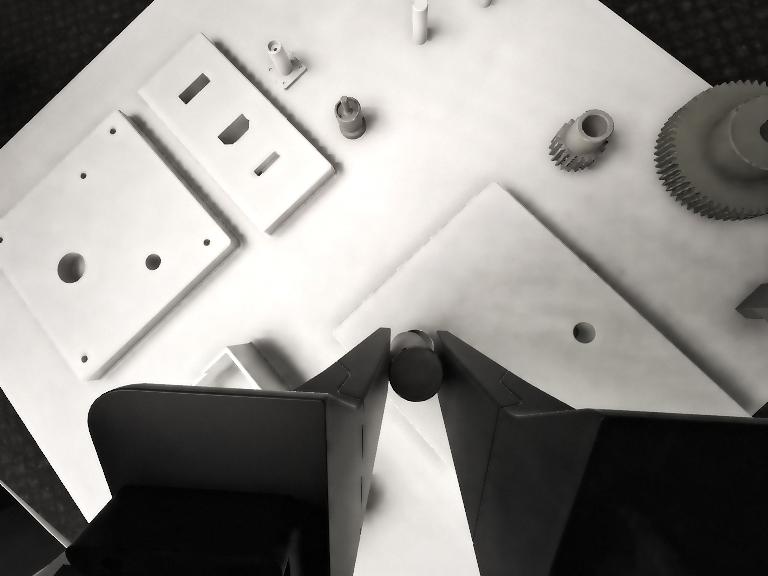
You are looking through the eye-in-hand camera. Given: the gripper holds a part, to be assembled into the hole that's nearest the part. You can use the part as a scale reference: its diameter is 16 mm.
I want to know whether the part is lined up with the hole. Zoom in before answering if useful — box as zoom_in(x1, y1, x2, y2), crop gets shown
zoom_in(360, 310, 460, 410)
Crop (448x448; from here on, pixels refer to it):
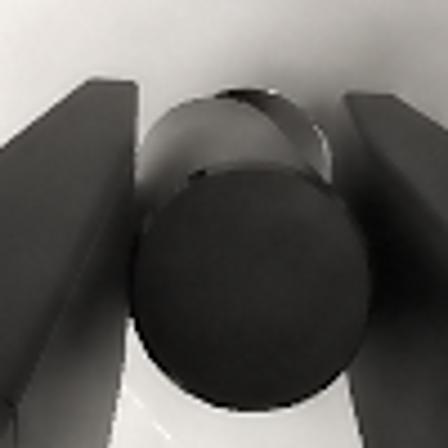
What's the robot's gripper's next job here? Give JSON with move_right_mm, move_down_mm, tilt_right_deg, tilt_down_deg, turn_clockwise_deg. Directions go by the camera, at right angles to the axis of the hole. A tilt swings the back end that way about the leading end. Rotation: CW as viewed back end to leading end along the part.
{"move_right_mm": 3.4, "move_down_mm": -0.2, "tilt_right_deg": -4, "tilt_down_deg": -2, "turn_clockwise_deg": 0}
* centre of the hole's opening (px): x=248, y=172
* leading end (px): x=213, y=177
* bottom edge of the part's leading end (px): x=214, y=258
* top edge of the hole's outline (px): x=247, y=88
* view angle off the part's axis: 8°
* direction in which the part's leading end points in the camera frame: [0.03, 0.06, 1.00]
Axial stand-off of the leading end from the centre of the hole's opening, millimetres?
Hard to tell when looking along the axis: about 0 to 13 mm. A look from the side would help.
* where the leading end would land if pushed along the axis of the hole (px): x=214, y=174
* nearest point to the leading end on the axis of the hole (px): x=247, y=175
